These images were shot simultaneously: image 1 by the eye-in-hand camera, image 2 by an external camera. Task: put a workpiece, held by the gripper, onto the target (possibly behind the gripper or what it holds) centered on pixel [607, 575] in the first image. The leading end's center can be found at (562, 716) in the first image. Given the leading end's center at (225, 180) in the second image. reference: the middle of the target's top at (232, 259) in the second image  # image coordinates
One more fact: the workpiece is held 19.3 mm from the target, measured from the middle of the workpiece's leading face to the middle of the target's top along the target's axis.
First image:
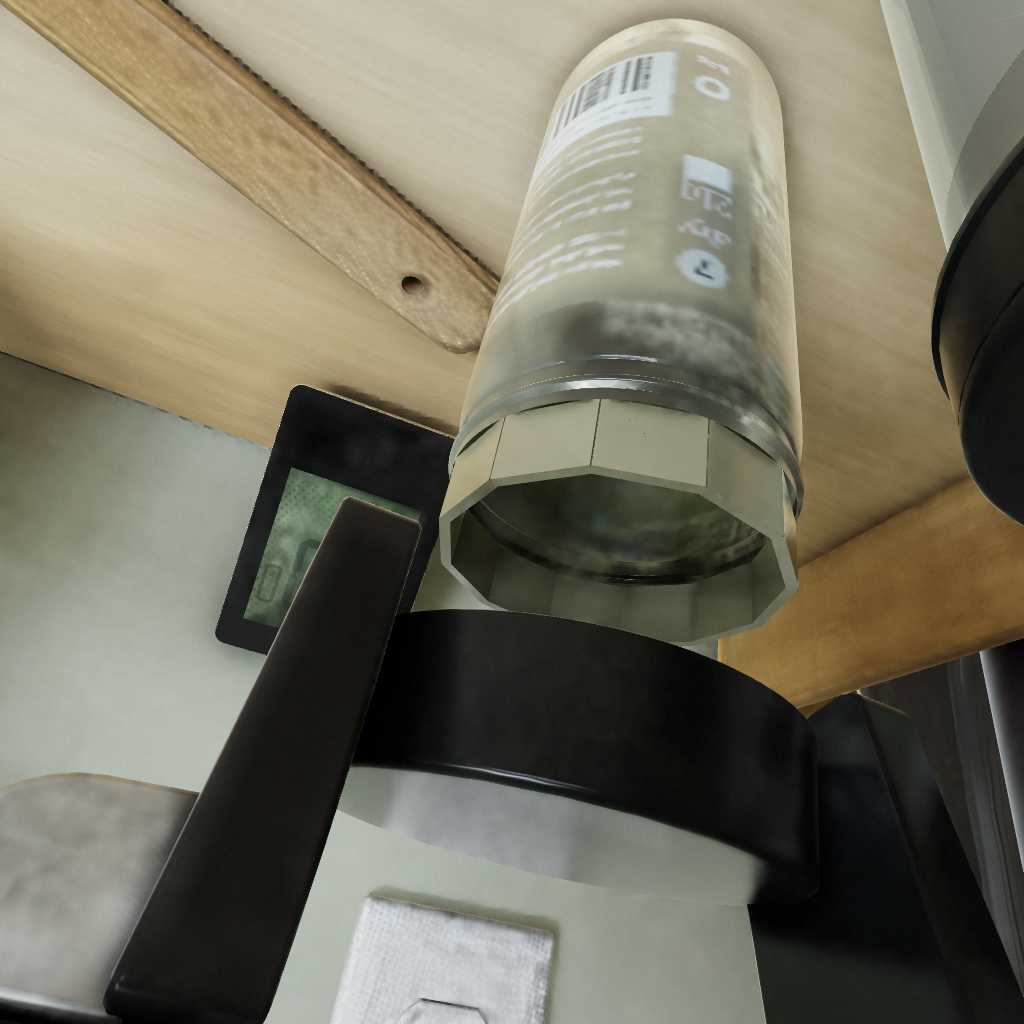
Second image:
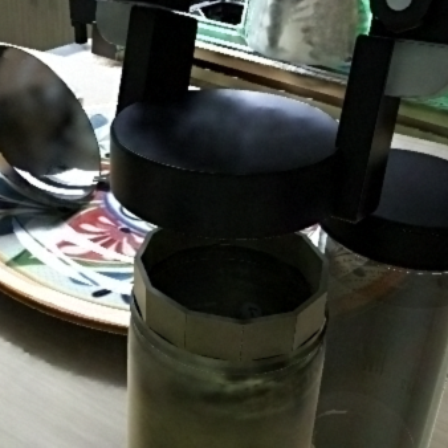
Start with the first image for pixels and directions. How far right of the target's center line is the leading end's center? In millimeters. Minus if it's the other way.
-3.0
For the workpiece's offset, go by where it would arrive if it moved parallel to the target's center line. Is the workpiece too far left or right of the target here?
left
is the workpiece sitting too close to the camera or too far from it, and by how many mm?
too close to the camera, 1.8 mm
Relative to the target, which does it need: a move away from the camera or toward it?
away
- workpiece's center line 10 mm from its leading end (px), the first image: (546, 812)
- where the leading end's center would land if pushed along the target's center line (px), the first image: (584, 564)
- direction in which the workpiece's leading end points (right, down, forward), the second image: [-0.02, 0.93, 0.37]
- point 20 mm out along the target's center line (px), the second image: (238, 182)
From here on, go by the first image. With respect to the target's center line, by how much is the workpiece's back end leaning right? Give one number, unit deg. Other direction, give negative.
-1
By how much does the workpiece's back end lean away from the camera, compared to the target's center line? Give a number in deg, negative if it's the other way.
-1
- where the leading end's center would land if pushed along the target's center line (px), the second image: (219, 253)
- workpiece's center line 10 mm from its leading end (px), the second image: (227, 138)
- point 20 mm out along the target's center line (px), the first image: (588, 732)
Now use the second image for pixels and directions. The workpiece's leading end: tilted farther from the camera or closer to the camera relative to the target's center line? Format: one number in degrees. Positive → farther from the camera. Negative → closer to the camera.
-1
